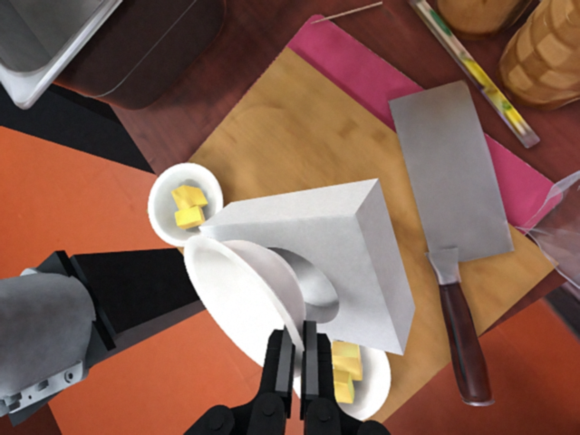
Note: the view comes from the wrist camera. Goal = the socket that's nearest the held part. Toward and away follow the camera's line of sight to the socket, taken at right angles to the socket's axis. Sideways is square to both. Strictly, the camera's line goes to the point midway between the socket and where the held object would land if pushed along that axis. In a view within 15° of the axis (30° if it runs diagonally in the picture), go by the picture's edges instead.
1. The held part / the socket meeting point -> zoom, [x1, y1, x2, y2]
[160, 80, 400, 320]
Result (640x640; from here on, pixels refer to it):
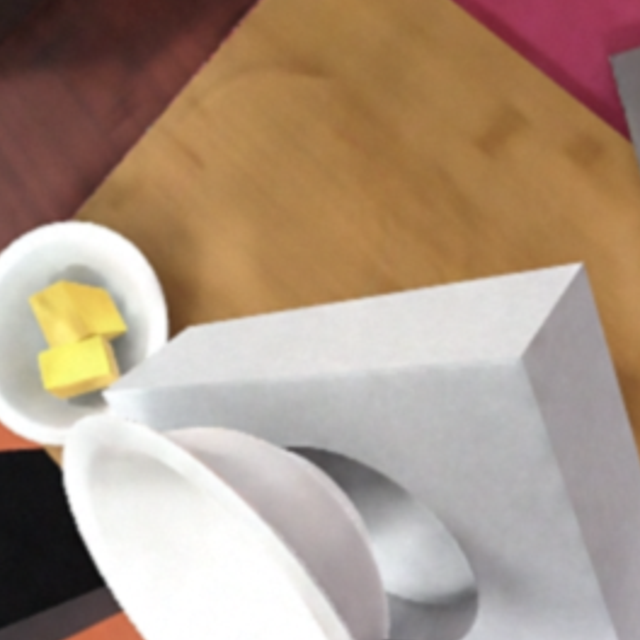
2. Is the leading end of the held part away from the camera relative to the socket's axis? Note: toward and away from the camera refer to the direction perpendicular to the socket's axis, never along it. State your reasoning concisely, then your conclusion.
Leading end at (307, 519), socket at (352, 553)
Gap along the axis ≈ 12.3 mm
Pushed straight in, it lands at (334, 486)
Its miss has a component of 41.5 px toward the camera
Scale that way ≈ 2.15 px/mm
Offset = 41.5 / 2.15 = 19.3 mm
Answer: No
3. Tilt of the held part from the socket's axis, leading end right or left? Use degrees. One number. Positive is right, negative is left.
+8
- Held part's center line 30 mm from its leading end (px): (214, 602)
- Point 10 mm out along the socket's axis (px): (333, 580)
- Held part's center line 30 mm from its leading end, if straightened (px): (230, 614)
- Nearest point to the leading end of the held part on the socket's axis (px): (328, 587)
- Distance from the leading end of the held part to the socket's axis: 23.9 mm
